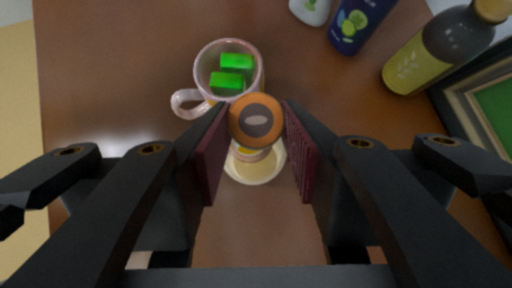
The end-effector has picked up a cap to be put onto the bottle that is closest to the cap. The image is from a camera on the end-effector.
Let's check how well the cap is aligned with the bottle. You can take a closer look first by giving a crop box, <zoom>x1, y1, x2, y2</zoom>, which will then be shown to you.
<zoom>190, 90, 290, 190</zoom>
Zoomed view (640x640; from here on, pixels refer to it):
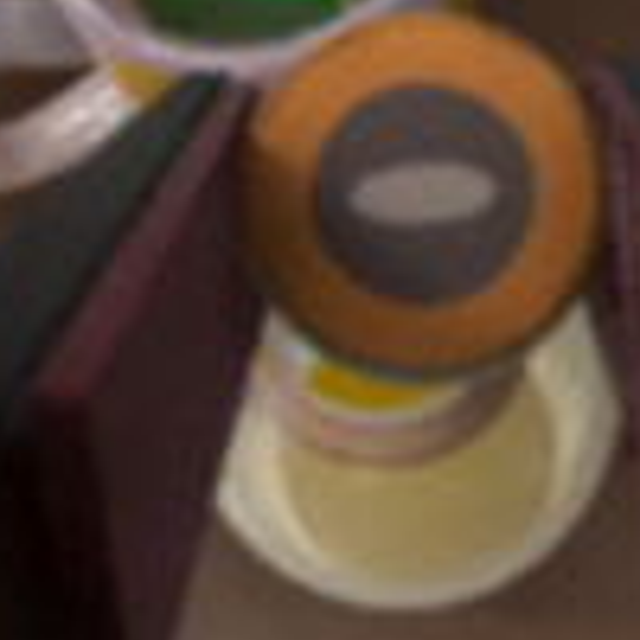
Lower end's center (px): (424, 220)
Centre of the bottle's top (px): (383, 311)
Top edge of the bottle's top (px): (384, 172)
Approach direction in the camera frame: [0.02, 0.19, 0.98]
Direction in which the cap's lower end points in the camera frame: [0.01, 0.06, 1.00]
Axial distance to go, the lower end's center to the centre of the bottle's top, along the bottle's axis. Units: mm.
Hard to tell from nearly end-on: roughly 17 to 33 mm. A look from the side would help.
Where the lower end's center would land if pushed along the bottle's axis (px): (429, 283)
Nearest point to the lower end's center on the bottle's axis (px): (368, 253)
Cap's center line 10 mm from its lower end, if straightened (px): (421, 186)
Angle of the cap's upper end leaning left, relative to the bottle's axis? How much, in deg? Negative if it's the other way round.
-1
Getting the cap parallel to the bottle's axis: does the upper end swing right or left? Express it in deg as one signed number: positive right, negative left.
-1
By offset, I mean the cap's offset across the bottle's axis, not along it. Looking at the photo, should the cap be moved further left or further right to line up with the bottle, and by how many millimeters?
Further left, 5.3 mm
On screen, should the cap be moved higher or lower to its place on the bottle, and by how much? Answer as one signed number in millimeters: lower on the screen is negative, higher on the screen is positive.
-3.3 mm
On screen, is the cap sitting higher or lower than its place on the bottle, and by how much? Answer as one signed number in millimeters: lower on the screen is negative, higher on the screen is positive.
+3.3 mm
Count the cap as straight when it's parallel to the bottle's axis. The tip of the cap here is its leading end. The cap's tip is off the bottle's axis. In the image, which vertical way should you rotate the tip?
Down
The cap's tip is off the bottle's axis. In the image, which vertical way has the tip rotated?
Up
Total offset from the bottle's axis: 6.2 mm
